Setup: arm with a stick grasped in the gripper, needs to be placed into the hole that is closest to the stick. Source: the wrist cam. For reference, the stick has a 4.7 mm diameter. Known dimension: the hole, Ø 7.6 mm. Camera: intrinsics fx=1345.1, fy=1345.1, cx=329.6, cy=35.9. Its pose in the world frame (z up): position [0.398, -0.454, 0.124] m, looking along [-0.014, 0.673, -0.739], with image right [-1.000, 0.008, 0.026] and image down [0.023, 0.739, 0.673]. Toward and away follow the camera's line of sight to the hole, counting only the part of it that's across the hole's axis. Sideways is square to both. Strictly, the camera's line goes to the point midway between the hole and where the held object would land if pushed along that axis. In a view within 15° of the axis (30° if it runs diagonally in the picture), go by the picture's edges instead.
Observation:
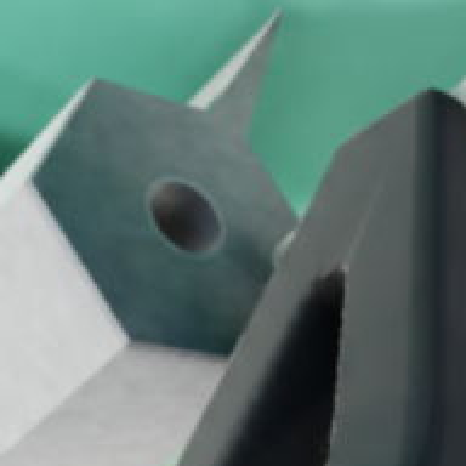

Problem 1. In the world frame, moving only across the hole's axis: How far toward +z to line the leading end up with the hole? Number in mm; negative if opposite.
-2.5
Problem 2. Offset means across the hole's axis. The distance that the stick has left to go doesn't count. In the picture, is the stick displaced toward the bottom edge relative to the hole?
Yes
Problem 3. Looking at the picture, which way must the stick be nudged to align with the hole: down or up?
Up
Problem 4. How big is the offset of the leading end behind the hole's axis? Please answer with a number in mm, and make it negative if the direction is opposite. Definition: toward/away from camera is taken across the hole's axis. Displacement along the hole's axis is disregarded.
3.8
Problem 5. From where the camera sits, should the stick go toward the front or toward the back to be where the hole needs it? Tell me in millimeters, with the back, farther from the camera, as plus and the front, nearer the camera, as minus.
-3.8 mm
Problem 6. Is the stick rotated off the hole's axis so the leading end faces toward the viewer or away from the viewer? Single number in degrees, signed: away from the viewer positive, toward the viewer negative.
9
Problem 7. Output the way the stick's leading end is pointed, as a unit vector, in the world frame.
[0.54, 0.84, -0.11]
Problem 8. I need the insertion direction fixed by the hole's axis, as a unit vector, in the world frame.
[0.62, 0.78, 0.00]
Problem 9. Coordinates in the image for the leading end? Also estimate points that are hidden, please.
(292, 267)
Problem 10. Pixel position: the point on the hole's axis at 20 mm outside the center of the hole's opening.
(320, 91)
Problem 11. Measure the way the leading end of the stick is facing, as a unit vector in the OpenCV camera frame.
[-0.53, 0.55, 0.64]
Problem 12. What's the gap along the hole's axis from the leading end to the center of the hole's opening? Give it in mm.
2.4 mm
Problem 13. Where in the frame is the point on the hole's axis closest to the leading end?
(201, 203)
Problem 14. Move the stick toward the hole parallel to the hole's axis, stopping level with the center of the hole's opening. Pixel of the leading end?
(277, 280)
